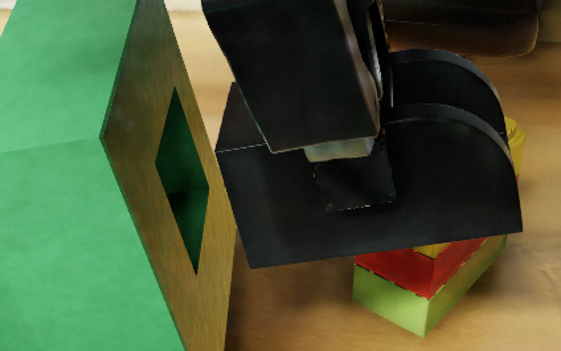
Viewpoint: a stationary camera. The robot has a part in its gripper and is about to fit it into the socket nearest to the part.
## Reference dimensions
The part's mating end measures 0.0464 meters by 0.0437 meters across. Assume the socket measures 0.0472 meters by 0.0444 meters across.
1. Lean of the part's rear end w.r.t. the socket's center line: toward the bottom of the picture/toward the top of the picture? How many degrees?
1° down
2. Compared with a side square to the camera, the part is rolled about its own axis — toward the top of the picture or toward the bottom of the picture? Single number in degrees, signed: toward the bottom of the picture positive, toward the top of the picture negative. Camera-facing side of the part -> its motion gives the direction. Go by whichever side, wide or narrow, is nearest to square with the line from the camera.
+35
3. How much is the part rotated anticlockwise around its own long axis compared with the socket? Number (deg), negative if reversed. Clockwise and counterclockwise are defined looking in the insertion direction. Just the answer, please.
-3
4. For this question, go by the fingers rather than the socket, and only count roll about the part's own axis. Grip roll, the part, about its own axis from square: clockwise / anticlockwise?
clockwise
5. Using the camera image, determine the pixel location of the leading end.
[238, 170]
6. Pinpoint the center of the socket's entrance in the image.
[184, 177]
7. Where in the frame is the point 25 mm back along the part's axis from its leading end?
[317, 160]
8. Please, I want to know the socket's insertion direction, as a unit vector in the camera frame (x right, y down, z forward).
[-0.97, 0.14, 0.22]
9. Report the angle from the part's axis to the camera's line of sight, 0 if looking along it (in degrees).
78
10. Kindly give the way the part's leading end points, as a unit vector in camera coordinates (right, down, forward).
[-0.96, 0.13, 0.23]
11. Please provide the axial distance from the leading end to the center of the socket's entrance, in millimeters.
17.7
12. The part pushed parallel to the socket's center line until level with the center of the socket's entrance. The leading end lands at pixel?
[184, 178]
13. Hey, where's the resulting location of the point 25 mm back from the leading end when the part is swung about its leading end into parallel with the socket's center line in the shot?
[317, 159]
